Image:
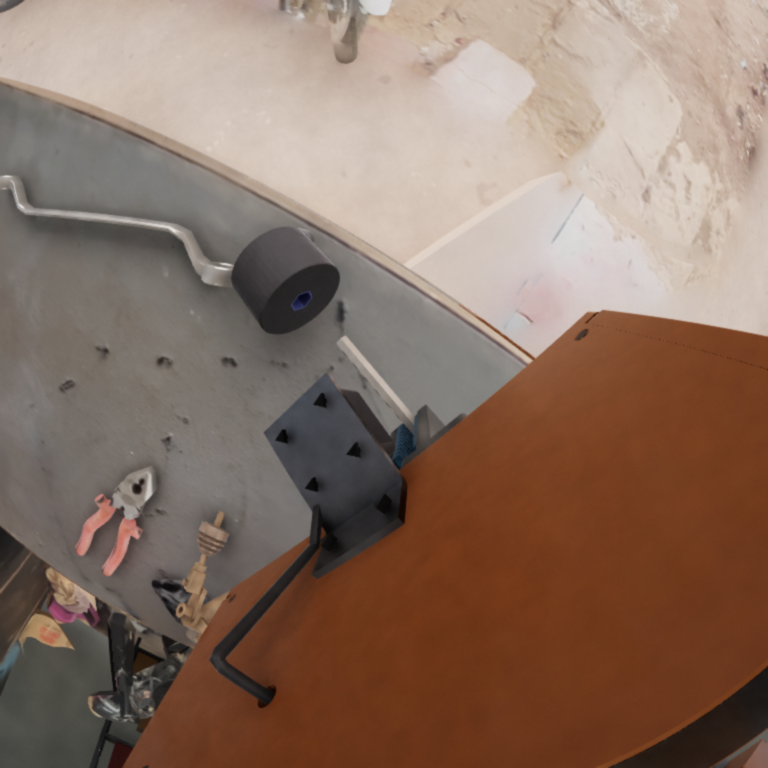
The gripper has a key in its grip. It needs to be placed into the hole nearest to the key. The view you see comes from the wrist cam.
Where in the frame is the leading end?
[340, 339]

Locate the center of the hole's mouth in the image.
[301, 300]

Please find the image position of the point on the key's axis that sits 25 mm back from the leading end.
[372, 376]

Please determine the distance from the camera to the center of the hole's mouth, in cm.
19.7 cm

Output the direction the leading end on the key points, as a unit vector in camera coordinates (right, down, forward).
[-0.65, -0.76, 0.06]

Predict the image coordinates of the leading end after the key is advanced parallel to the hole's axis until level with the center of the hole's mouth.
[312, 305]

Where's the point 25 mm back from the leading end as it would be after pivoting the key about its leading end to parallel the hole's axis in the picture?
[370, 375]

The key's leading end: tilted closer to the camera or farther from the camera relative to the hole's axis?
Closer

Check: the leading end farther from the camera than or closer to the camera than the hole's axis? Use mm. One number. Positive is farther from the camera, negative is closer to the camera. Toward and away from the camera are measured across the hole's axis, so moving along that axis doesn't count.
11

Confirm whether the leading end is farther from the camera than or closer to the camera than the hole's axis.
Farther
